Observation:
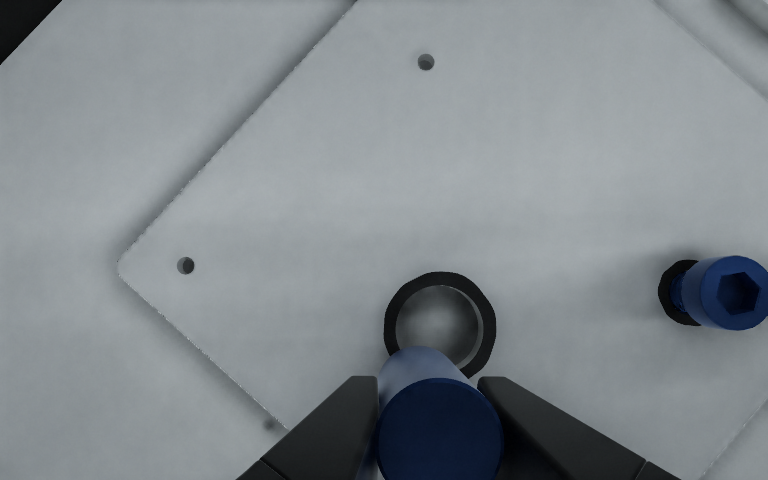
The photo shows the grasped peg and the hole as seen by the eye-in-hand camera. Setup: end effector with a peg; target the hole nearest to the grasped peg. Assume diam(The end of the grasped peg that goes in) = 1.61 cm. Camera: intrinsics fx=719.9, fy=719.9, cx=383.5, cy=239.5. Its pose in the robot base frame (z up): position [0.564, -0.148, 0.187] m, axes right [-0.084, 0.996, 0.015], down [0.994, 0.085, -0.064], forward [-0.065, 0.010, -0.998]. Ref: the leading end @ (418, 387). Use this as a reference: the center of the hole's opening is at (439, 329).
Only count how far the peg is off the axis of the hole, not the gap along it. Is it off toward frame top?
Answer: No

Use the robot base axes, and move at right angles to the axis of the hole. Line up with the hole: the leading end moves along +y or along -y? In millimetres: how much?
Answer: 3.3 mm +y

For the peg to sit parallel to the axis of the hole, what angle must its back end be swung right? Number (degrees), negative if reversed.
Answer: +1

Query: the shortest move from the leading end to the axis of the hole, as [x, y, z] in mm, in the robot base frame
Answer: [-11.3, 3.3, 0.0]

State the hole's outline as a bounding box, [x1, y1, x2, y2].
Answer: [395, 285, 484, 374]

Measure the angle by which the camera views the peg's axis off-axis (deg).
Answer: 8

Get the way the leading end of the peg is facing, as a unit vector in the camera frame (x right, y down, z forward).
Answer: [0.00, 0.07, 1.00]

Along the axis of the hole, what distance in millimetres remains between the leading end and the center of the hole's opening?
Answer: Hard to tell when looking along the axis: roughly 0 to 7 mm. A side view would help.

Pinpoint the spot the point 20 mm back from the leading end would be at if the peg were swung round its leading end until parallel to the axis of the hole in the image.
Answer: (426, 404)

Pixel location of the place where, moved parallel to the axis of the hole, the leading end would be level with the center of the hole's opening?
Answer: (418, 387)

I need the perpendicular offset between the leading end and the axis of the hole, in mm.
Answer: 11.8
